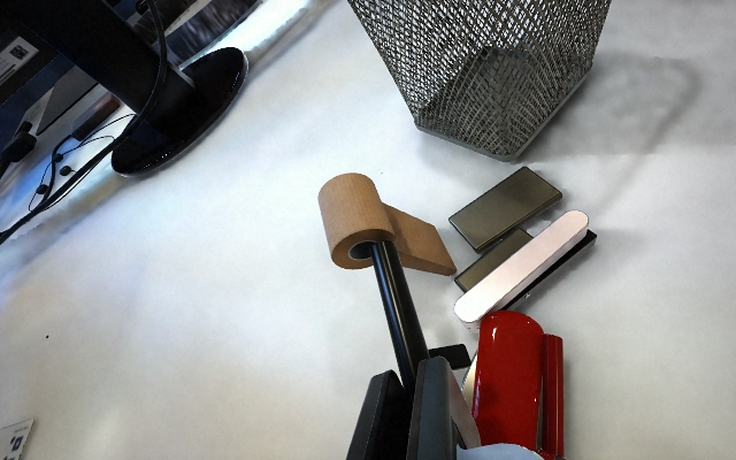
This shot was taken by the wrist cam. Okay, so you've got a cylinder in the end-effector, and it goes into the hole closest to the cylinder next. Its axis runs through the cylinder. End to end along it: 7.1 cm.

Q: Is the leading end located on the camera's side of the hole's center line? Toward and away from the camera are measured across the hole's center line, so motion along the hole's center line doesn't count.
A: Yes

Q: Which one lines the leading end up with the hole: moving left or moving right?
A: Left

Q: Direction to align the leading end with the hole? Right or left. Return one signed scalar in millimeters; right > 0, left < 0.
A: -6

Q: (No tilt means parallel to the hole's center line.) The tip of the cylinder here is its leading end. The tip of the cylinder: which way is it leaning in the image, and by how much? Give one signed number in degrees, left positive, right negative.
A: -4°

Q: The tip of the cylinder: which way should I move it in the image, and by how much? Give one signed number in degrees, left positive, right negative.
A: 4°

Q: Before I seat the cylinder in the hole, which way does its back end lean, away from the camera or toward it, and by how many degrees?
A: Away from the camera, by 4 degrees.

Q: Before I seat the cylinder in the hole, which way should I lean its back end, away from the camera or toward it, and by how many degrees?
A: Toward the camera, by 4 degrees.

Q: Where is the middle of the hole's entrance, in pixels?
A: (364, 250)

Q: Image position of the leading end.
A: (382, 246)

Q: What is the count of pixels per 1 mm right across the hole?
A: 2.9

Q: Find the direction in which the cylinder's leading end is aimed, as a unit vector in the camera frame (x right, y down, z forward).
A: [-0.21, -0.81, 0.55]

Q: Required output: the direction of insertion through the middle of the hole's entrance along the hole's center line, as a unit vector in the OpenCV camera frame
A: [-0.26, -0.76, 0.60]

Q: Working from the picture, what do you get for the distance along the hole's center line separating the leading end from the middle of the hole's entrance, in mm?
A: 3 mm

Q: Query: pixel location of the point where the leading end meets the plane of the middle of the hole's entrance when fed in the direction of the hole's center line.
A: (379, 239)
